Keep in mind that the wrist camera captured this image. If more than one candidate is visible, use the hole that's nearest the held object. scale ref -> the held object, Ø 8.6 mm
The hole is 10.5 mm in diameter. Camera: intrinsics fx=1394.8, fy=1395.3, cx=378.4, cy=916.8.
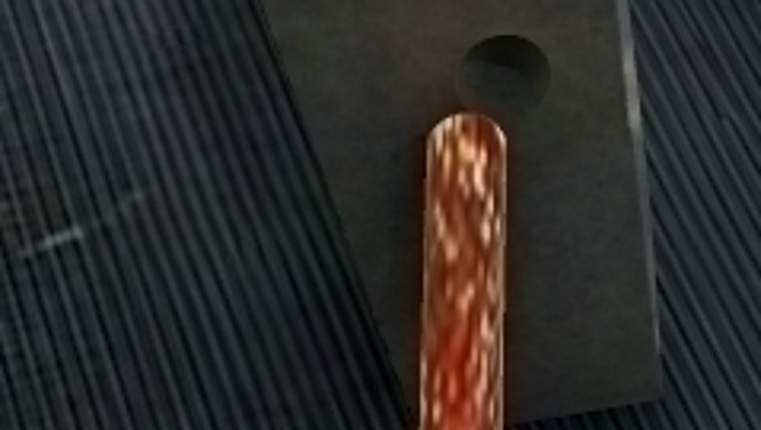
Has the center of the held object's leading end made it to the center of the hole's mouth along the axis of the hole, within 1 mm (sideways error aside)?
no

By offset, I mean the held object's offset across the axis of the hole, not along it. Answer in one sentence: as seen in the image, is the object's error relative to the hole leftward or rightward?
Its error is leftward.

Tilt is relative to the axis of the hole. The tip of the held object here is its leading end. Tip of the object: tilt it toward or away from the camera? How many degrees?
Away, 8°

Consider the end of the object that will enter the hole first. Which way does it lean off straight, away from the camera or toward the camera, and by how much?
Toward the camera, 8°
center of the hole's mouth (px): [502, 79]
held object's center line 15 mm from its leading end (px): [464, 261]

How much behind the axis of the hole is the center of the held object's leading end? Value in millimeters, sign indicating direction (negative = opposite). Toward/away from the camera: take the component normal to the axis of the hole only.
1.6

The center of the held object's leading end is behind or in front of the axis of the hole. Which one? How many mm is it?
1.6 mm behind
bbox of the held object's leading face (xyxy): [427, 111, 505, 170]
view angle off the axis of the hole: 39 degrees
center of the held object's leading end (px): [466, 141]
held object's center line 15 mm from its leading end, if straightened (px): [467, 247]
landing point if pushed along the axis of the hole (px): [465, 94]
